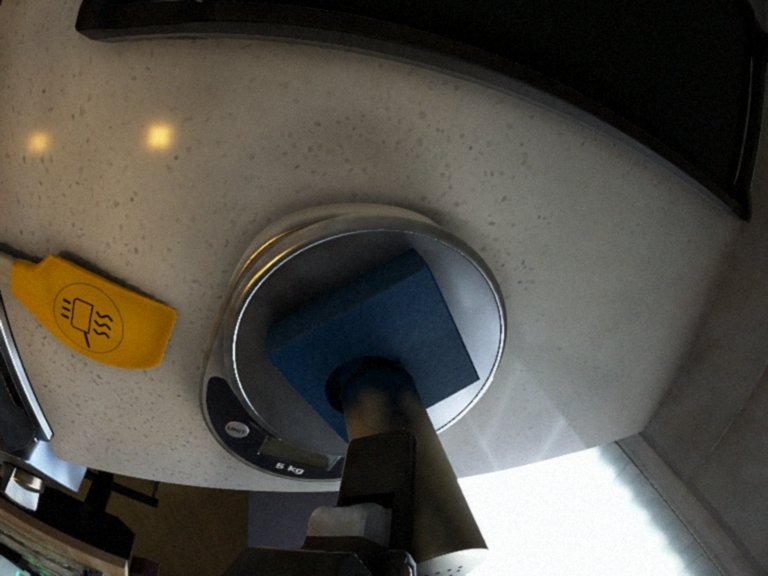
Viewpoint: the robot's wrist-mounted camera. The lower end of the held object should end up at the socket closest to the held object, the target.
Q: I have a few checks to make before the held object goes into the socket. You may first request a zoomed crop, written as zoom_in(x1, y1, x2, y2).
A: zoom_in(180, 186, 570, 576)
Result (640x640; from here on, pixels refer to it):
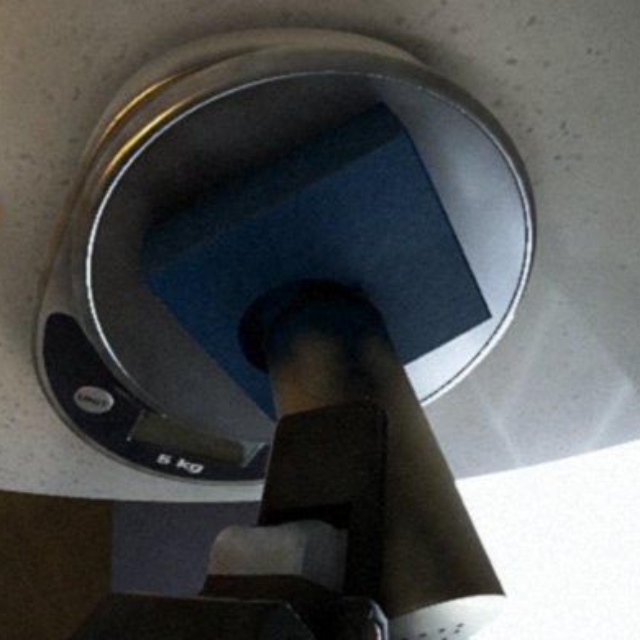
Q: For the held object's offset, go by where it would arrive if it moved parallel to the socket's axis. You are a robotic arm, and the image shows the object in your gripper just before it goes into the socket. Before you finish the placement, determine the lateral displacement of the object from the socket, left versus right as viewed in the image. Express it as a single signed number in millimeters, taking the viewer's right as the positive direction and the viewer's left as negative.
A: +4.7 mm
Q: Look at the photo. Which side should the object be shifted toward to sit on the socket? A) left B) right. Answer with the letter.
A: A
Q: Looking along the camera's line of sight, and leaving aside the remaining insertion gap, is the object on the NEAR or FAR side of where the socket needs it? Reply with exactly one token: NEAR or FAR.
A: FAR
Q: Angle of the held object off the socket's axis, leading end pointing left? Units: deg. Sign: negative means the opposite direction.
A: 0
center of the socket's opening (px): (303, 332)
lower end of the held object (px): (325, 340)
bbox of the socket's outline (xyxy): [237, 278, 368, 378]
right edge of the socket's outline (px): (367, 314)
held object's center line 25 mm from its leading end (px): (347, 410)
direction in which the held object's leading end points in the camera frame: [-0.21, -0.41, 0.89]
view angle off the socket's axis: 42°
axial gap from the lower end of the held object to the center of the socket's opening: 2.7 mm
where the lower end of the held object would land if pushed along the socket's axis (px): (323, 334)
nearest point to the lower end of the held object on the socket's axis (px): (305, 338)
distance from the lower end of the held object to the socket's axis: 5.3 mm
